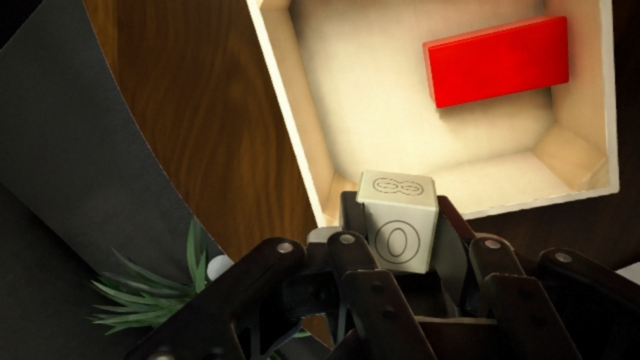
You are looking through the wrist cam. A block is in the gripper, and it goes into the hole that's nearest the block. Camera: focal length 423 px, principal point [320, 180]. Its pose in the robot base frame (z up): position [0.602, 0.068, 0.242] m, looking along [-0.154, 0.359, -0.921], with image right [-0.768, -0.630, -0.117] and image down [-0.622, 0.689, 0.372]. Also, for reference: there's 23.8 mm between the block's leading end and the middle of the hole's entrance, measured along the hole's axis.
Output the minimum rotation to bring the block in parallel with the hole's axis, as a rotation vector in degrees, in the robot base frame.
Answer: [2, 3, 15]
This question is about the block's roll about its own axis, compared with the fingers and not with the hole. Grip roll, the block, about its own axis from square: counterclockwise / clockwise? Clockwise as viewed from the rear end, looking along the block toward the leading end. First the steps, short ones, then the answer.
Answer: Across its leading end, its midline runs from [353, 244] to [426, 254]
Square in the fingers, that would run from [353, 248] to [425, 251]
So it's rolled about 10° clockwise
Answer: Clockwise
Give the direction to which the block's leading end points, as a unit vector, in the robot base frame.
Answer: [-0.59, 0.81, -0.06]
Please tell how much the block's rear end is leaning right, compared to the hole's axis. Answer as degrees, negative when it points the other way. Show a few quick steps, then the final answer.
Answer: Leading end at [389, 249]
20 mm back along its center line: [395, 208]
If it were straight, that would be at [382, 207]
The difference has a component of 12.9 px right
At about 2.5 px/mm, that's 12.9 / 2.5 = 5.2 mm
Its rear end leans asin(5.2 / 20) = 15° that way, so its leading end points left
Answer: 15
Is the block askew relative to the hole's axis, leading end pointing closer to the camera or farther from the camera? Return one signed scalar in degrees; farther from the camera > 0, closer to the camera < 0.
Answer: 4
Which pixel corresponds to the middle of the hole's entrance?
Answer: [404, 295]
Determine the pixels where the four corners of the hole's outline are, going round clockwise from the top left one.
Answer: [366, 278], [439, 271], [450, 316], [365, 323]
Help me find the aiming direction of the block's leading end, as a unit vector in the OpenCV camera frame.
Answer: [-0.05, 0.90, 0.43]
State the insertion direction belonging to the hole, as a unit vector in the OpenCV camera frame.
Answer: [0.20, 0.92, 0.35]
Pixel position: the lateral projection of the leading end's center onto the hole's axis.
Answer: [397, 249]
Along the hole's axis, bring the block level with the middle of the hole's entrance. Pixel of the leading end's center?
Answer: [397, 295]
